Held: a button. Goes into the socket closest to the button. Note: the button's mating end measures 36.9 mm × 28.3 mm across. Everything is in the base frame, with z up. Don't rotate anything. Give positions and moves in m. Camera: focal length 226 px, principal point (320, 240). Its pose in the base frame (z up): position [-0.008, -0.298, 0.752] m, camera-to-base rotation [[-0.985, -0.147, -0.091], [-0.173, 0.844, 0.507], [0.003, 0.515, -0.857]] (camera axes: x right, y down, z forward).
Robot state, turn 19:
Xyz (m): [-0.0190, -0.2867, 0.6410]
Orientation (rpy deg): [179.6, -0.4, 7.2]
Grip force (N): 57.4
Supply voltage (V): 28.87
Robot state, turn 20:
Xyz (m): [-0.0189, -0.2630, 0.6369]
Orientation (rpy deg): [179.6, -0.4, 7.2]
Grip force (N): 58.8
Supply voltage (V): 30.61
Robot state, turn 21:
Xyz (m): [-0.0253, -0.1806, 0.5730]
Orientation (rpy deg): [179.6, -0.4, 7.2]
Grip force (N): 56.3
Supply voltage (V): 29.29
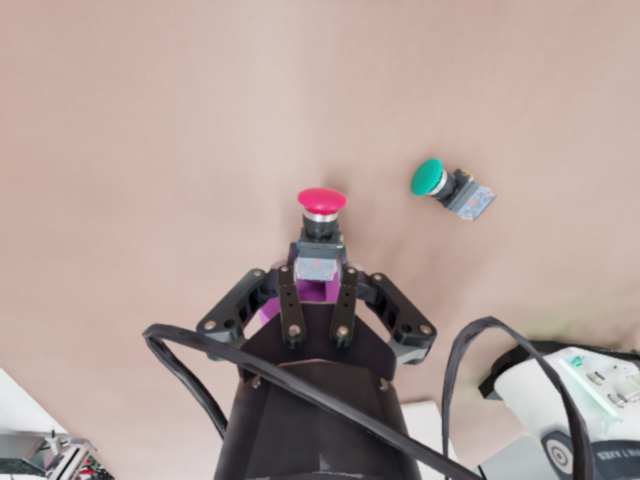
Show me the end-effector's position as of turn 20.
[-0.0189, -0.2630, 0.6369]
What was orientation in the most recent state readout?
[179.6, -0.4, 7.2]
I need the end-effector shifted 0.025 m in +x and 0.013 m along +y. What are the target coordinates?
[-0.0003, -0.1676, 0.5730]
